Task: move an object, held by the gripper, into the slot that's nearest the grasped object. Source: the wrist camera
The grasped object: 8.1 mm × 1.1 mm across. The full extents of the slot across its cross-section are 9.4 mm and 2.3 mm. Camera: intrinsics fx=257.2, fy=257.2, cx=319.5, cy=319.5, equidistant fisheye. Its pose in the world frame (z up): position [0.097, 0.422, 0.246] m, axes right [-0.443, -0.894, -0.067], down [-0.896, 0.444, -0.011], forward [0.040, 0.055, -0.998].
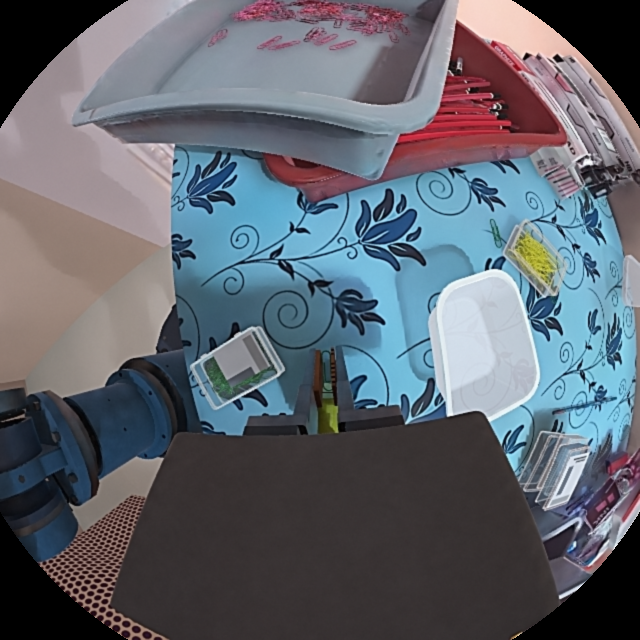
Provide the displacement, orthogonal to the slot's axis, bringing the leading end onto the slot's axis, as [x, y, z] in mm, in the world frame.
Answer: [0.8, 1.6, -2.0]
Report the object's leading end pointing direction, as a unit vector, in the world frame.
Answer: [-0.91, 0.40, -0.14]
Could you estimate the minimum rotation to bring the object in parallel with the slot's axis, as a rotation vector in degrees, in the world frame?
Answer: [4, 7, -3]
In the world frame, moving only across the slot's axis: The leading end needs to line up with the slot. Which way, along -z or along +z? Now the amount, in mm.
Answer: Unclear from this view: somewhere between 8 mm -z and 3 mm +z. I'd look again from closer, or from another side.
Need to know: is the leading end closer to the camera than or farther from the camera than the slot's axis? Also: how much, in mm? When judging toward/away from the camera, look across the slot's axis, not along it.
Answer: Can't tell exactly from this view: probably between 11 mm closer and 1 mm farther. I'd look again from closer, or from another side.
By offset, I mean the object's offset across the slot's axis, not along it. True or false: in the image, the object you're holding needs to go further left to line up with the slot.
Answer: True
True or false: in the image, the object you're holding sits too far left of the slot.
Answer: False
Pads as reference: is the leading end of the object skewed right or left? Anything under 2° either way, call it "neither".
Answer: Left
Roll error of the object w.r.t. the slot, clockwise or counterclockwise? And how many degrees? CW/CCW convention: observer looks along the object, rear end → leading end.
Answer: Can't tell exactly from this view: somewhere between 20° clockwise and 20° counterclockwise. A closer look or another angle would help.
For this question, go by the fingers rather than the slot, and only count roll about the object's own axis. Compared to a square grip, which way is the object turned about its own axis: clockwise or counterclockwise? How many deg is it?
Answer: Can't tell exactly from this view: probably between 10° clockwise and 30° counterclockwise. A closer look or another angle would help.
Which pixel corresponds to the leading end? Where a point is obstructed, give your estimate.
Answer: (328, 391)
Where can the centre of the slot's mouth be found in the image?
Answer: (326, 392)
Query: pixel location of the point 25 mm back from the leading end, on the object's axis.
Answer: (327, 356)
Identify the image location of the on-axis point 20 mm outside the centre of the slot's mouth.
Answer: (326, 364)
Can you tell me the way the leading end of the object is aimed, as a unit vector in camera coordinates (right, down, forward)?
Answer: [0.06, 0.99, 0.13]
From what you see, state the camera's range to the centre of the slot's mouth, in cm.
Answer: 18.0 cm
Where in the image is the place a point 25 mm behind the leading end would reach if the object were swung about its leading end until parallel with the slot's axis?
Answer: (329, 355)
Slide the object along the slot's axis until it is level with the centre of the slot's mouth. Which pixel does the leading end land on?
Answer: (328, 393)
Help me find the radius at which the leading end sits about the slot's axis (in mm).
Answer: 3 mm
